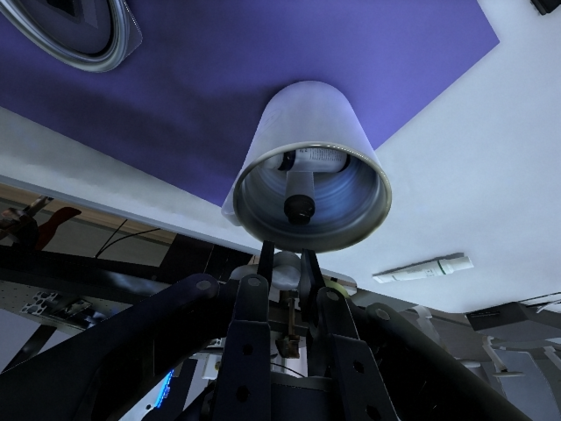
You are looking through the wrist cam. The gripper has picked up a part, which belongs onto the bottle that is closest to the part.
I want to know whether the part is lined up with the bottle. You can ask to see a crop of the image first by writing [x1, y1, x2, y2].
[240, 180, 360, 300]
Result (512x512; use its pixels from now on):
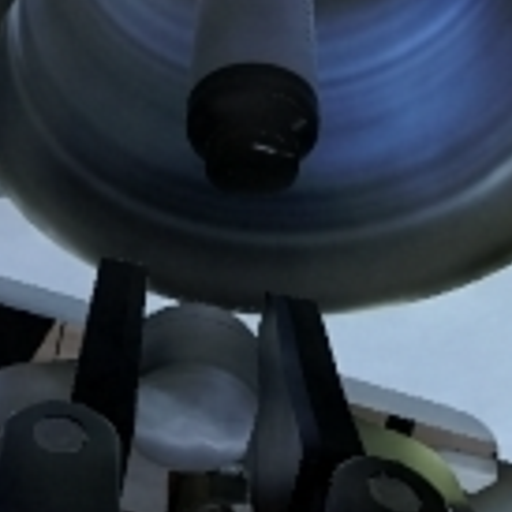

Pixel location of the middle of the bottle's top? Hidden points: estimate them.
(251, 169)

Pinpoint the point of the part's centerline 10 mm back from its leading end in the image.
(190, 403)

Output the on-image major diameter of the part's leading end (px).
136 px

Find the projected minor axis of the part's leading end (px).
106 px

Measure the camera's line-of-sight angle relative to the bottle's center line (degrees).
49°

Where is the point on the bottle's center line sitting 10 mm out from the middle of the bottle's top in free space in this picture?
(250, 216)

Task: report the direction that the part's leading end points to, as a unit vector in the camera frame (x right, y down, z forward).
[0.04, -0.43, 0.90]

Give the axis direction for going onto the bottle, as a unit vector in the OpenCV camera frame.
[0.08, -0.72, 0.68]

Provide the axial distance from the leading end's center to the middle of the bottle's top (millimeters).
29.6 mm

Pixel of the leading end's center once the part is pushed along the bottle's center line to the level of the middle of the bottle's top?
(202, 207)

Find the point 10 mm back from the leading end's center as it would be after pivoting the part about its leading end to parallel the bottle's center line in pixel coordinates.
(188, 418)

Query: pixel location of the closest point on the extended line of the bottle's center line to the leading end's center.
(249, 323)

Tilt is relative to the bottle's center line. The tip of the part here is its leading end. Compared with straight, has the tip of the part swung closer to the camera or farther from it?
farther

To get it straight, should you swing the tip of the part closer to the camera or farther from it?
closer

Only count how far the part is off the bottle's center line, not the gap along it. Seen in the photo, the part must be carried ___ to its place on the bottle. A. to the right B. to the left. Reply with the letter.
A

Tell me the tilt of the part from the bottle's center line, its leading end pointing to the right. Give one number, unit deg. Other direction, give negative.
-2

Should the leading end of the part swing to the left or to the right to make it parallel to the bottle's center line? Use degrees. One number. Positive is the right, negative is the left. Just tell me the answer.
2

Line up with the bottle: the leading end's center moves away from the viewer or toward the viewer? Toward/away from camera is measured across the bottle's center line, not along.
Toward
